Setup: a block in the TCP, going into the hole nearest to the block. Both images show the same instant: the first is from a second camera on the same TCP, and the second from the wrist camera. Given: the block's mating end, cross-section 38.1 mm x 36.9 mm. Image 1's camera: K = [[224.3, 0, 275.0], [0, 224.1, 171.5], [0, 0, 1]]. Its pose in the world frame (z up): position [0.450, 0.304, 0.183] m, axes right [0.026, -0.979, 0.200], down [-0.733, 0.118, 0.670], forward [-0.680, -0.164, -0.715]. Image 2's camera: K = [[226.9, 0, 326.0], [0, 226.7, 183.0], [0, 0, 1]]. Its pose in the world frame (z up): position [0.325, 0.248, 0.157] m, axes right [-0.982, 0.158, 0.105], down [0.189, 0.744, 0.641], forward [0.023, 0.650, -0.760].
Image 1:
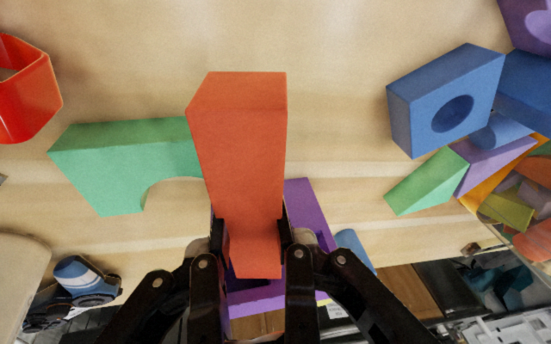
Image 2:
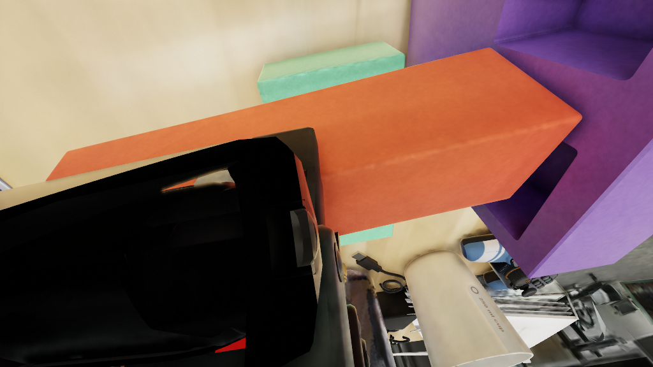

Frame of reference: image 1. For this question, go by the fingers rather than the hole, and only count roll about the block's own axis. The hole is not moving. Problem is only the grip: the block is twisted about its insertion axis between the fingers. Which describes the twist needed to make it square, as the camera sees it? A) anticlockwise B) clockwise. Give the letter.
A
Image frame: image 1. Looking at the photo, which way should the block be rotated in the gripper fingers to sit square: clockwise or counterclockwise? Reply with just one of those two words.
counterclockwise
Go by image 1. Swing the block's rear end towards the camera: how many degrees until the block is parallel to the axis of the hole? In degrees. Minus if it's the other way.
-1
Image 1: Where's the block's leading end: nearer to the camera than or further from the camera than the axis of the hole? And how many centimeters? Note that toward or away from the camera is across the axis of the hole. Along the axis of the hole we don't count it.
Further, 0.4 cm
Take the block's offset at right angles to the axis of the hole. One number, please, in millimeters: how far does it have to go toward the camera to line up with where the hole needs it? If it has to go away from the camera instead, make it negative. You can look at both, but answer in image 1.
+4 mm
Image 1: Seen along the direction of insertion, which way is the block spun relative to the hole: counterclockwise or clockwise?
It's spun clockwise.
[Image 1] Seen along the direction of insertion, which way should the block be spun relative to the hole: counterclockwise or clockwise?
It should be spun counterclockwise.
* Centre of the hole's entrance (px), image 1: [244, 264]
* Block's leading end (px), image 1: [260, 256]
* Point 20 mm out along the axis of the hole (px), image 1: [242, 252]
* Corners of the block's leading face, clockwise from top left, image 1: [242, 236], [281, 236], [281, 279], [236, 278]
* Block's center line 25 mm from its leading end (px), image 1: [259, 242]
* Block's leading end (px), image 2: [501, 125]
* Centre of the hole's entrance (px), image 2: [497, 165]
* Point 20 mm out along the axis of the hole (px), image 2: [444, 175]
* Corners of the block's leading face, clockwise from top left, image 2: [490, 45], [590, 115], [511, 199], [456, 130]
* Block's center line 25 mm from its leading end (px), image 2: [429, 142]
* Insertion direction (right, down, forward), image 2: [0.98, -0.19, -0.02]
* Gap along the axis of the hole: 0.1 cm
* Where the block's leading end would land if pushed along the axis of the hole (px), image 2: [504, 125]
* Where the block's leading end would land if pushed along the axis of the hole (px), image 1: [260, 256]
